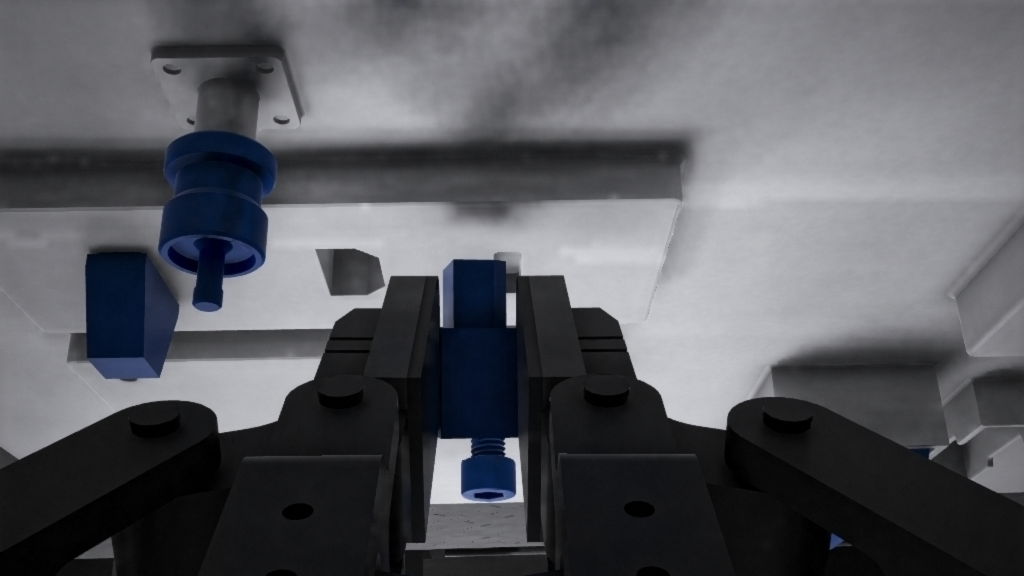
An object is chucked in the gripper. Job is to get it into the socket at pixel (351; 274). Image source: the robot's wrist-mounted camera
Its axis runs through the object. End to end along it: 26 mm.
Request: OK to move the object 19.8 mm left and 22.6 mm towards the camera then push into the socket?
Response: No. That move goes the wrong way. Tilt the object's tail end 20° towards the camera, pivoting on its leading end. Shift the object 19.8 mm left and 22.6 mm away from the camera. Then guide it straight in.
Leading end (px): (473, 265)
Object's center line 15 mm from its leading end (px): (474, 363)
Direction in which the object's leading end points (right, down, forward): [-0.01, -1.00, 0.08]
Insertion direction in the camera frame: [-0.02, -0.91, 0.42]
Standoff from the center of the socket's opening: 8.9 mm
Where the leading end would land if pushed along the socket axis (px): (473, 214)
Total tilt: 20°
